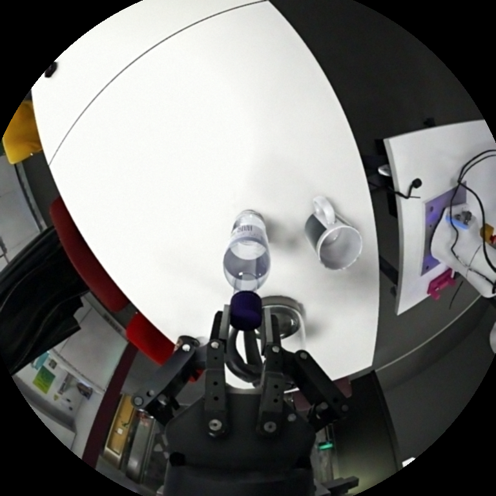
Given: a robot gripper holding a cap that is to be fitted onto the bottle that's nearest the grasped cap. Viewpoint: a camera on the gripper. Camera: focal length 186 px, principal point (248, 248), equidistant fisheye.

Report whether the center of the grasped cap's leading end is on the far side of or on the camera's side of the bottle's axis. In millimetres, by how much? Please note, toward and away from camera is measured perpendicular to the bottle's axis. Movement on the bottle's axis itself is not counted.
5.6 mm to the camera's side
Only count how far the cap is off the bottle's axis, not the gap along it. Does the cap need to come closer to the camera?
No.
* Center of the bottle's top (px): (245, 283)
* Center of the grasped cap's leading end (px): (246, 301)
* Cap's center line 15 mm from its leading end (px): (245, 313)
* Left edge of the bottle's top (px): (231, 283)
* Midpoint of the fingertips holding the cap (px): (245, 314)
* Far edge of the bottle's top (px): (245, 294)
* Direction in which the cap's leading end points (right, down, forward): [0.02, -0.45, 0.89]
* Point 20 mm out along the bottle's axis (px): (245, 295)
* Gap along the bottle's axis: 34.4 mm
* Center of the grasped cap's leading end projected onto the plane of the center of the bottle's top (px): (247, 280)
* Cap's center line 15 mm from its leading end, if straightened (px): (245, 313)
